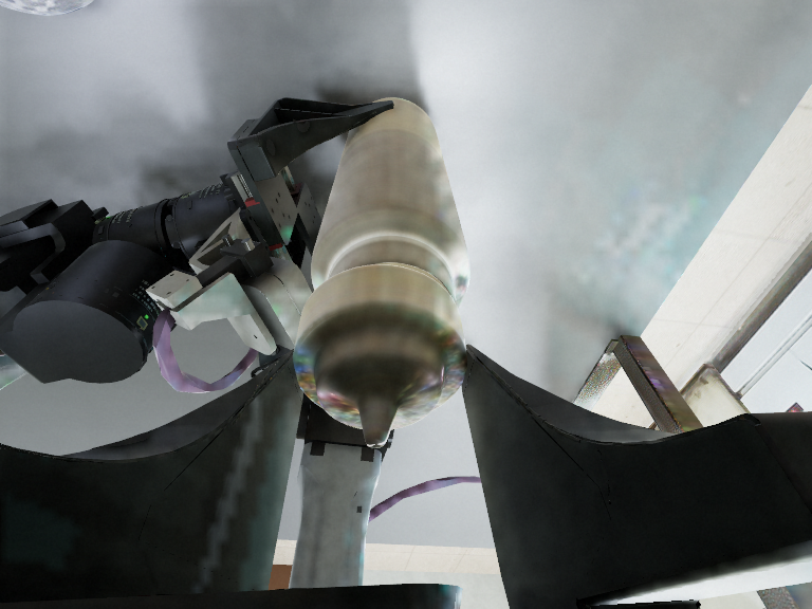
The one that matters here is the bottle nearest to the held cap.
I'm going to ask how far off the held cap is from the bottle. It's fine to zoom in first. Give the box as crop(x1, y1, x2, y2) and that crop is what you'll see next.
crop(180, 160, 520, 500)
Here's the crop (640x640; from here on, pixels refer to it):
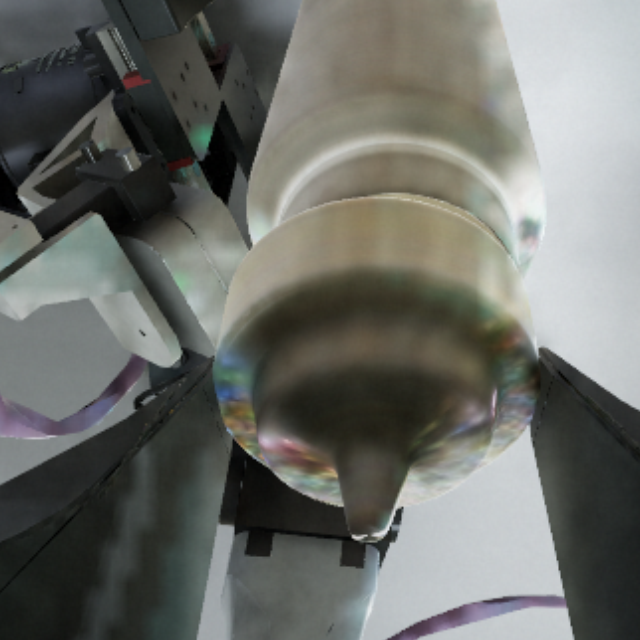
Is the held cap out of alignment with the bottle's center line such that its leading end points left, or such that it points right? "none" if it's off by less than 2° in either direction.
none
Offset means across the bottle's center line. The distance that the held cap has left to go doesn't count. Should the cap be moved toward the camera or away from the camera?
away from the camera
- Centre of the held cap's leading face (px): (379, 320)
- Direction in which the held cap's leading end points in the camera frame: [-0.04, -0.63, 0.78]
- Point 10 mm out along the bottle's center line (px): (395, 327)
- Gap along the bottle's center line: 10.8 mm
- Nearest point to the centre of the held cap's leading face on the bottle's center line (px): (395, 330)
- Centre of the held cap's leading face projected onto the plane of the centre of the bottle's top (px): (380, 285)
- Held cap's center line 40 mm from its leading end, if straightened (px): (372, 491)
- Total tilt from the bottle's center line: 1°
